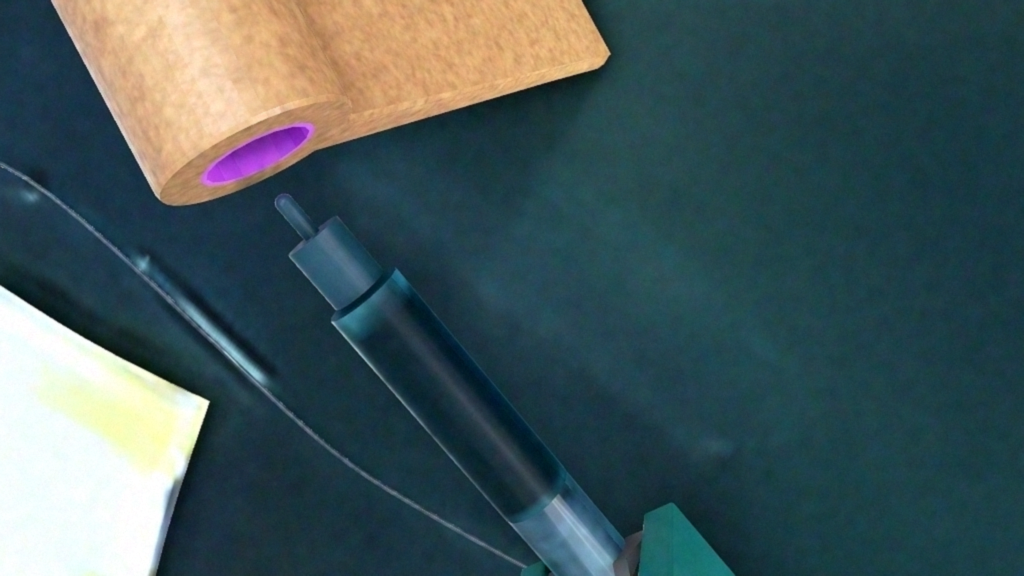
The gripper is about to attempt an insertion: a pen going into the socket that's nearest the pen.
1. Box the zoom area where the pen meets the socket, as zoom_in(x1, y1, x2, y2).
zoom_in(30, 46, 560, 576)
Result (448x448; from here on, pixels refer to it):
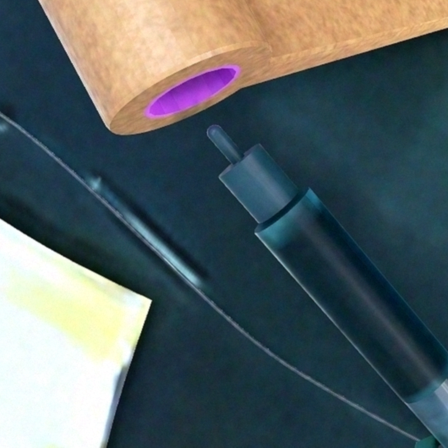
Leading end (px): (209, 126)
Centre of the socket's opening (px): (193, 92)
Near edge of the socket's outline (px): (187, 80)
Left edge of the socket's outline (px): (149, 113)
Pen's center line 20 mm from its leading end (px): (311, 244)
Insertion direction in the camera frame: [-0.48, -0.88, 0.02]
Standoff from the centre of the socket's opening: 4 mm
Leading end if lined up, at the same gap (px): (209, 122)
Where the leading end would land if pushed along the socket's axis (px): (193, 96)
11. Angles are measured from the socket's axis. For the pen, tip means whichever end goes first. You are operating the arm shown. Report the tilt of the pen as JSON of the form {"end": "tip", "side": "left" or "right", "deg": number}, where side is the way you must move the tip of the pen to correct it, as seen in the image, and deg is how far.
{"end": "tip", "side": "right", "deg": 13}
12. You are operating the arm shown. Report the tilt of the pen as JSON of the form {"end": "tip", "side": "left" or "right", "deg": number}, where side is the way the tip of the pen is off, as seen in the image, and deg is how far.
{"end": "tip", "side": "left", "deg": 13}
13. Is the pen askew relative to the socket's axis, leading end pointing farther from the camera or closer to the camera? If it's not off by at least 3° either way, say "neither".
Closer
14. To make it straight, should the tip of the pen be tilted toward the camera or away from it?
The tip should be tilted 14° away from the camera.
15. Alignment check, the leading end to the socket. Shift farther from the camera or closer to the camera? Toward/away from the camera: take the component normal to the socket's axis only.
Closer
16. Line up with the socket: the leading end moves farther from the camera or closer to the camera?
Closer
